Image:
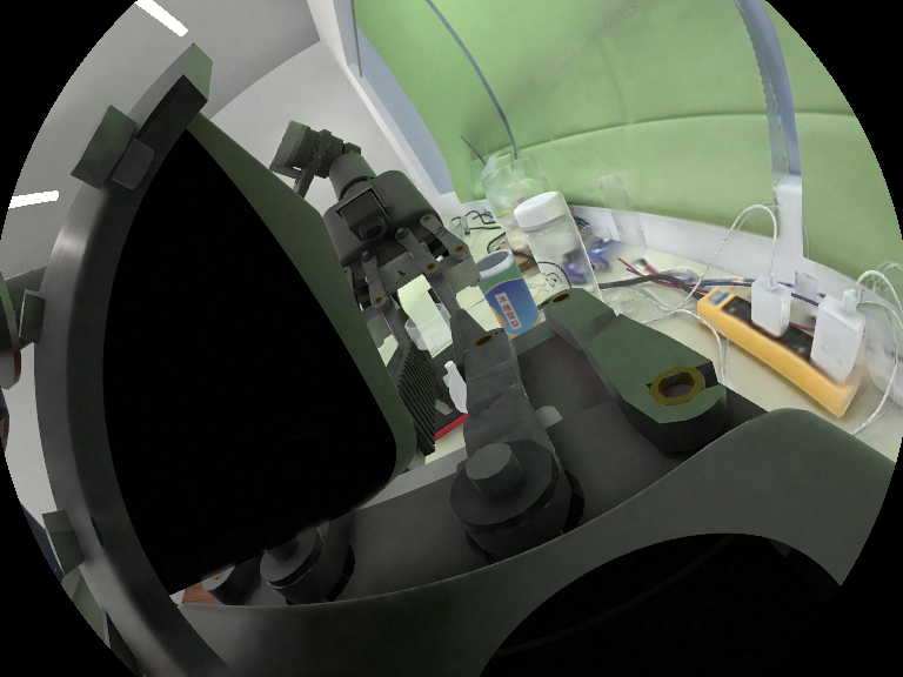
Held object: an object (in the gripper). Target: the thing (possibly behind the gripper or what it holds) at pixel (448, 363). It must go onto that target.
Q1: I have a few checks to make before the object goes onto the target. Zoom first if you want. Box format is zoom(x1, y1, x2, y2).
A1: zoom(380, 270, 500, 390)
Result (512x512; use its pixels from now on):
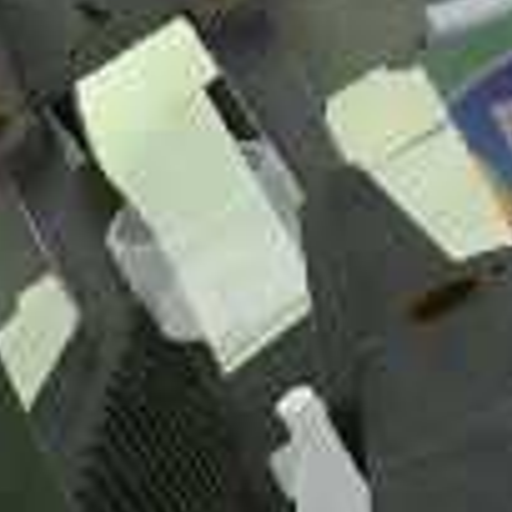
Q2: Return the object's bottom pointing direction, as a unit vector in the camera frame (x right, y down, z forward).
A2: [0.43, 0.78, 0.46]
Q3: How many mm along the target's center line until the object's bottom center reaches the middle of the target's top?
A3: 13.4 mm
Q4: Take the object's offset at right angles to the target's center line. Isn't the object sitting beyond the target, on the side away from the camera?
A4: No
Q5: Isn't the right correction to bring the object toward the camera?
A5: No
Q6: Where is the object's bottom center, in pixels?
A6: (264, 323)
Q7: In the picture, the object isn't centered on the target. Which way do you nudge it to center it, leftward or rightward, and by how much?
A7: Leftward, 2.0 mm
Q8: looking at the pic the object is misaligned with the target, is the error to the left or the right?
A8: to the right
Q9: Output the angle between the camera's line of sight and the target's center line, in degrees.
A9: 60.4°
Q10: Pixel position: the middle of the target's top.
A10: (294, 399)
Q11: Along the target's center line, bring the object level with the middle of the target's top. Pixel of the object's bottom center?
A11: (325, 413)
